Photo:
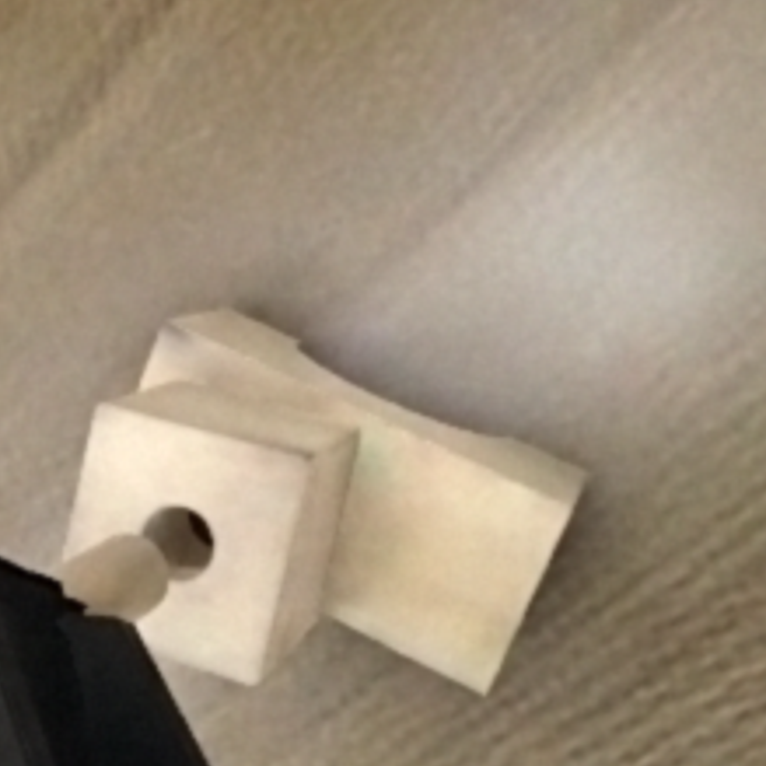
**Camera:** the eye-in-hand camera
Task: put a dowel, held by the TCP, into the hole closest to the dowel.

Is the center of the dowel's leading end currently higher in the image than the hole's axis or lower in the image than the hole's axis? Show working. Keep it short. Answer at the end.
Leading end at (131, 573), hole at (176, 544)
Gap along the axis ≈ 21.7 mm
Pushed straight in, it lands at (195, 533)
Its miss has a component of 11.6 px toward the top of the picture
Scale that way ≈ 7.88 px/mm
Offset = 11.6 / 7.88 = 1.5 mm
=> Higher
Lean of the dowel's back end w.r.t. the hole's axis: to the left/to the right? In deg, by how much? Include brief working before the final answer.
Leading end at (131, 573)
10 mm back along its center line: (96, 595)
If it were straight, that would be at (97, 595)
The difference has a component of 0.6 px to the left
At about 8.86 px/mm, that's 0.6 / 8.86 = 0.1 mm
Its back end leans asin(0.1 / 10) = 1° that way, so its leading end points to the right
=> Left, 1 deg
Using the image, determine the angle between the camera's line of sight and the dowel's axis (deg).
26 deg
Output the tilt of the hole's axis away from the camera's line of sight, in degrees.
23 deg
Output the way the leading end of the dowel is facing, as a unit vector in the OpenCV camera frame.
[0.36, -0.07, 0.93]
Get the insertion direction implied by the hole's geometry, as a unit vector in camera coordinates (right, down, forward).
[0.35, -0.07, 0.93]
